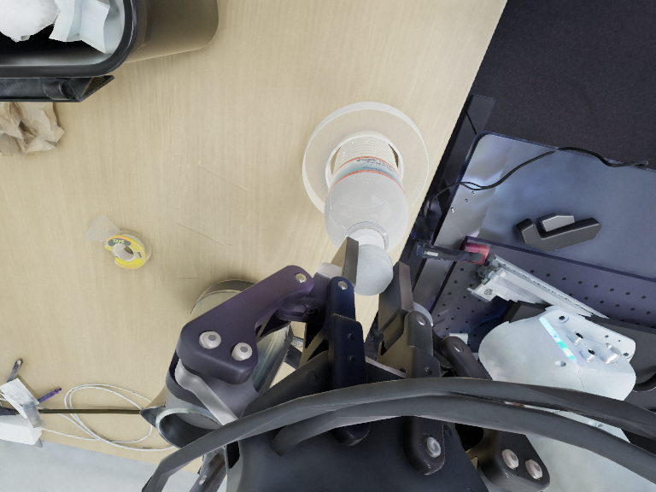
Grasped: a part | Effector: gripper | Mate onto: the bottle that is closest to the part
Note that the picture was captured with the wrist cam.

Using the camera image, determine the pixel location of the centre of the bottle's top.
(366, 251)
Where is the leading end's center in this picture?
(367, 265)
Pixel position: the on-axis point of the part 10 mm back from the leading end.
(368, 275)
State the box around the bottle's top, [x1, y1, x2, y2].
[348, 235, 384, 265]
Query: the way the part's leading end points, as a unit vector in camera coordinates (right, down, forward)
[0.07, -0.46, 0.88]
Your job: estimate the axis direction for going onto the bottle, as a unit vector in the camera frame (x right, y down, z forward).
[0.09, -0.51, 0.86]
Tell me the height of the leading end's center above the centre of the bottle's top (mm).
20 mm
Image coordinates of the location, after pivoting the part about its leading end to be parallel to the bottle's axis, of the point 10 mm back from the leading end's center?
(367, 276)
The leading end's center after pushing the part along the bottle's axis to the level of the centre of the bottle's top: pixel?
(366, 248)
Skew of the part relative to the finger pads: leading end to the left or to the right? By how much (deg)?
0.0°
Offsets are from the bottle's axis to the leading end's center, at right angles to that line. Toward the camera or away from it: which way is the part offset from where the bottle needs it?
Toward
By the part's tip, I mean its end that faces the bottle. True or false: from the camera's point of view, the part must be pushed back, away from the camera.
True
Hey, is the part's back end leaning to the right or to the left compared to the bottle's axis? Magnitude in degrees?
right, 1.5°
